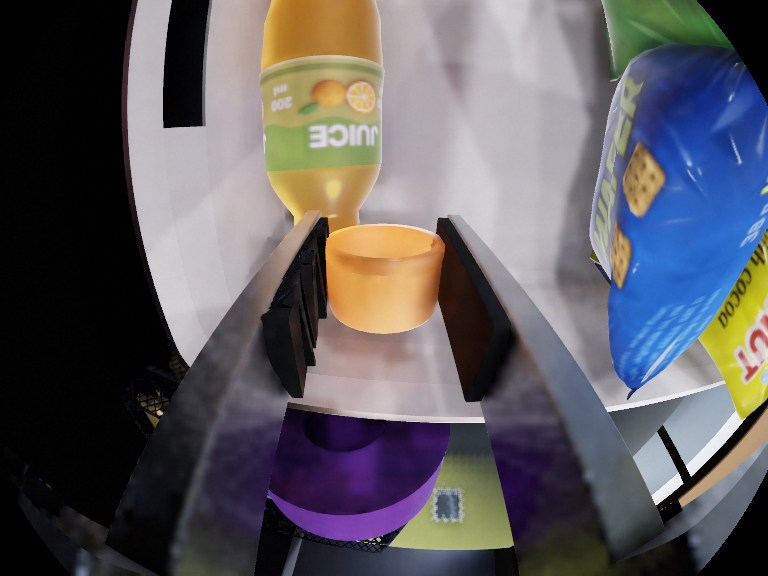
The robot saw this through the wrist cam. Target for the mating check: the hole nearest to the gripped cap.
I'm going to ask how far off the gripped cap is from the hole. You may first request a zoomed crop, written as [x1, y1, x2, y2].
[230, 230, 540, 540]
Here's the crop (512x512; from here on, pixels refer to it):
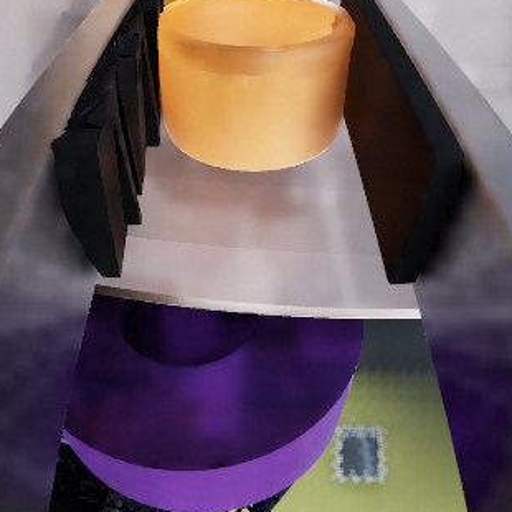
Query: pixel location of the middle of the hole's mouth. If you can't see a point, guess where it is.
(187, 306)
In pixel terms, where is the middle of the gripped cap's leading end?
(252, 123)
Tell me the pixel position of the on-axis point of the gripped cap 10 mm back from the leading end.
(253, 69)
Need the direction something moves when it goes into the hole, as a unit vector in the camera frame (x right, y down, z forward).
[-0.01, 0.90, 0.44]
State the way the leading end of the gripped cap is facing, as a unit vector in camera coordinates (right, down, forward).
[-0.01, 0.89, 0.46]
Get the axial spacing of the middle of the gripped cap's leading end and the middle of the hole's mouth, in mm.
45.2
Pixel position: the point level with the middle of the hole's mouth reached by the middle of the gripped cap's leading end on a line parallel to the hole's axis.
(251, 296)
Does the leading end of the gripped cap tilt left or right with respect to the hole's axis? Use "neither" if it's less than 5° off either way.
neither
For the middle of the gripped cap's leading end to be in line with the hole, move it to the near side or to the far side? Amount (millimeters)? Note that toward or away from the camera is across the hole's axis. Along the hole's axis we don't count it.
2.0 mm to the near side
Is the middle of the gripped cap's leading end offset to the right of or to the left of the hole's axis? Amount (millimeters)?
14.5 mm right
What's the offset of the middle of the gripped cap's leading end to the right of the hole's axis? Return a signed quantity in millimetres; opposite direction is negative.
14.5
